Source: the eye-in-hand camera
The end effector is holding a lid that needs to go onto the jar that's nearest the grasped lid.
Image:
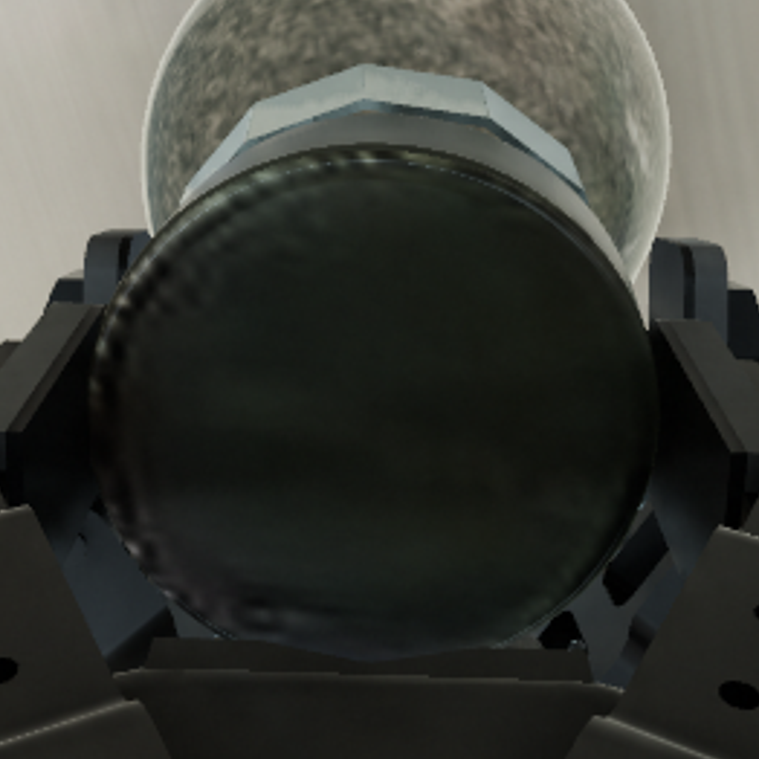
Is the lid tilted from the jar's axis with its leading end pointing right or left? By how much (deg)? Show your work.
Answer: Leading end at [383, 365]
10 mm back along its center line: [382, 399]
If it were straight, that would be at [383, 409]
The difference has a component of 0.5 px left
At about 8.19 px/mm, that's 0.5 / 8.19 = 0.1 mm
Its tail end leans asin(0.1 / 10) = 1° that way, so its leading end points right
Final answer: 1° right

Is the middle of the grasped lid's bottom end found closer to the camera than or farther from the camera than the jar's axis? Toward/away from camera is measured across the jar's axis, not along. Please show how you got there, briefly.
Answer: Leading end at [383, 365], jar at [387, 317]
Gap along the axis ≈ 4.8 mm
Pushed straight on, it lands at [383, 345]
Its miss has a component of 27.8 px farther from the camera
Scale that way ≈ 6.57 px/mm
Offset = 27.8 / 6.57 = 4.2 mm
Final answer: farther

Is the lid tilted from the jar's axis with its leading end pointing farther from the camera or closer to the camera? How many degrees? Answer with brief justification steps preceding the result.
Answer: Leading end at [383, 365]
10 mm back along its center line: [382, 399]
If it were straight, that would be at [383, 409]
The difference has a component of 9.9 px closer to the camera
At about 7.0 px/mm, that's 9.9 / 7.0 = 1.4 mm
Its tail end leans asin(1.4 / 10) = 8° that way, so its leading end points farther from the camera
Final answer: 8° farther
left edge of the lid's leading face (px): [125, 367]
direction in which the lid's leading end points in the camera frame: [0.01, -0.20, 0.98]
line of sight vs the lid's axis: 24°
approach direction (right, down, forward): [0.00, -0.34, 0.94]
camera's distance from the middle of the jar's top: 16.1 cm
